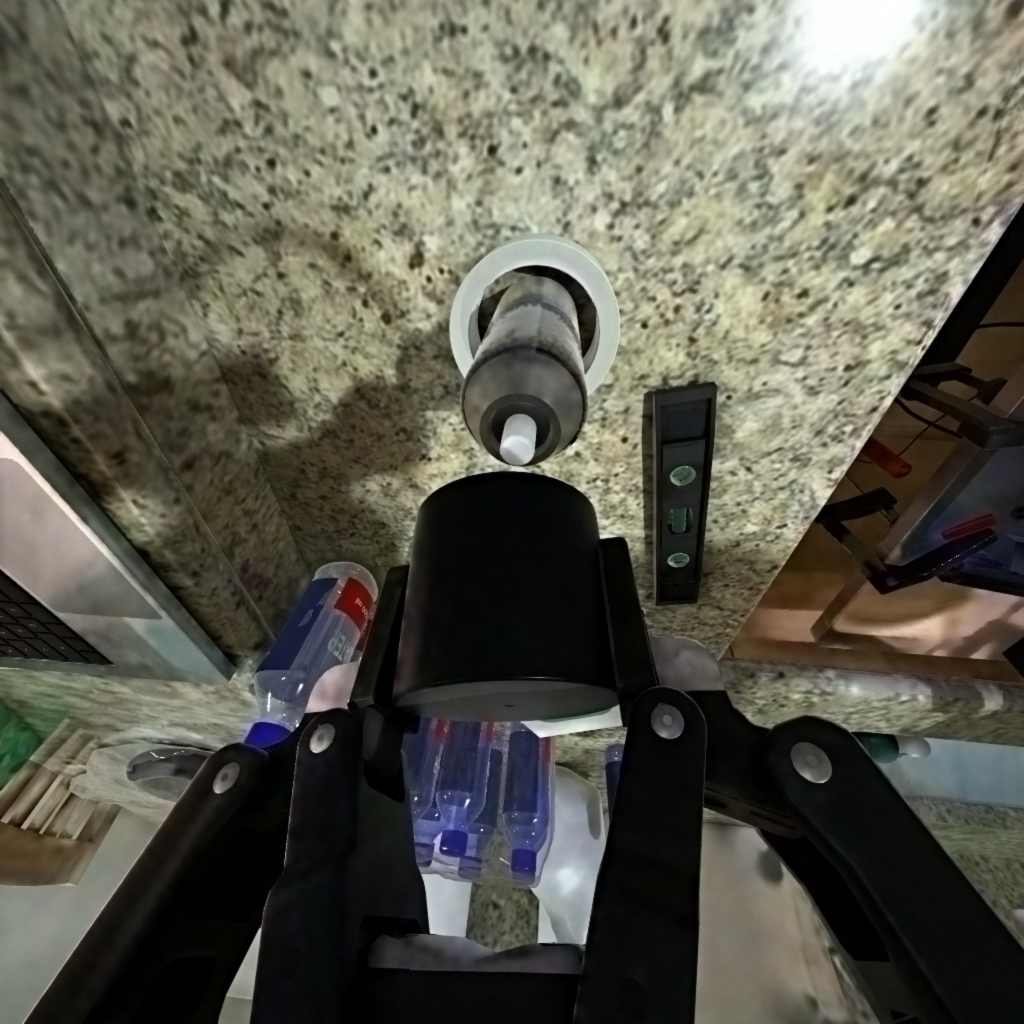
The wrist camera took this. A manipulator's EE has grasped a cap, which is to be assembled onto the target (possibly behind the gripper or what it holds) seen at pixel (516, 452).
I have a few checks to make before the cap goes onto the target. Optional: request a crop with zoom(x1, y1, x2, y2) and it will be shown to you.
zoom(300, 320, 650, 670)
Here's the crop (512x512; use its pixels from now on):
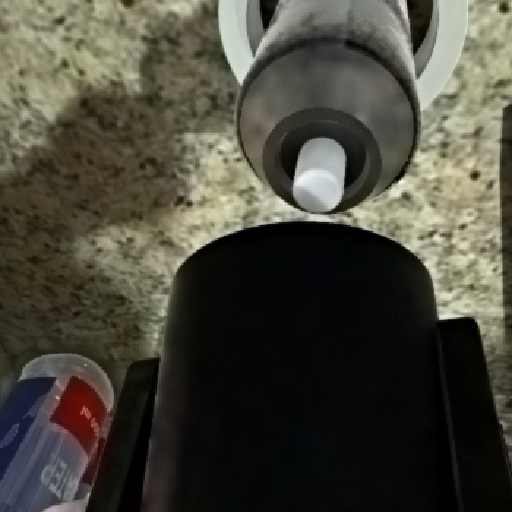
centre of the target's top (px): [317, 193]
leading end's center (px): [302, 304]
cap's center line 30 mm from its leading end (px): [305, 454]
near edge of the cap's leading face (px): [320, 219]
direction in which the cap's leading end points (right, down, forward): [-0.02, -0.82, 0.57]
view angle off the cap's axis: 58°
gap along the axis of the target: 32 mm
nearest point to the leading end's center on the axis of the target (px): [304, 282]
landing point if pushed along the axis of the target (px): [315, 214]
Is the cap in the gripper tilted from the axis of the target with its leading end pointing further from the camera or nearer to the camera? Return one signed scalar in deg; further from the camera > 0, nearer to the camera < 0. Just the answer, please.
-15
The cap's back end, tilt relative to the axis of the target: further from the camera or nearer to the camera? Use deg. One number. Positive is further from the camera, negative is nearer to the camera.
15
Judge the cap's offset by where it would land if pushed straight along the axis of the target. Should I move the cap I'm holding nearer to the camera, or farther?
I should move it nearer.
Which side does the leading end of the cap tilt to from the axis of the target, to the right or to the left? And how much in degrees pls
left, 8°
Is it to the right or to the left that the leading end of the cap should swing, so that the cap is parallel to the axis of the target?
right
